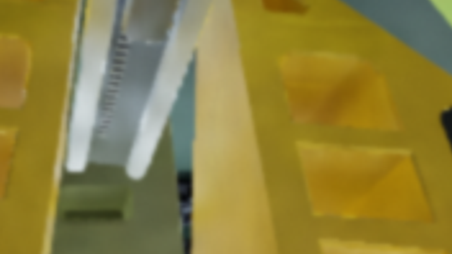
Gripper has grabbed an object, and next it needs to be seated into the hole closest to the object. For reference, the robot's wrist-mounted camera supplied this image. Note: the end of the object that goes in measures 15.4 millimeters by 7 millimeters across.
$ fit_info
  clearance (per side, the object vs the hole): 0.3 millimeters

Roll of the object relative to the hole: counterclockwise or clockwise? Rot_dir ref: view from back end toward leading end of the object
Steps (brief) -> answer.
Across its leading end, its midline runs from [66, 155] to [145, 163]
Matched to the hole, that would run from [66, 160] to [145, 158]
So it's rolled about 8° clockwise
=> Clockwise
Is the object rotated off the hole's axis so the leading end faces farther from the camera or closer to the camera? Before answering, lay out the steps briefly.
Leading end at [105, 159]
50 mm back along its center line: [132, 56]
If it were straight, that would be at [140, 26]
The difference has a component of 30.4 px closer to the camera
At about 5.78 px/mm, that's 30.4 / 5.78 = 5.3 mm
Its back end leans asin(5.3 / 50) = 6° that way, so its leading end points farther from the camera
=> Farther
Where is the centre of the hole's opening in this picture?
[96, 202]
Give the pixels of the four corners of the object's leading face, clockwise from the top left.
[68, 137], [146, 146], [143, 181], [64, 172]
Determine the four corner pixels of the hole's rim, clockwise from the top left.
[58, 186], [131, 184], [134, 219], [59, 221]
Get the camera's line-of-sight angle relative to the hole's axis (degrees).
21
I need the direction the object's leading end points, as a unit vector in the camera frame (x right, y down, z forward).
[-0.09, 0.49, 0.87]
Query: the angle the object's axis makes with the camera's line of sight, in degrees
18
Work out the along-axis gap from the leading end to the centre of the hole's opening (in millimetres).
23.2
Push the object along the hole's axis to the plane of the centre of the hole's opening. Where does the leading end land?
[94, 202]
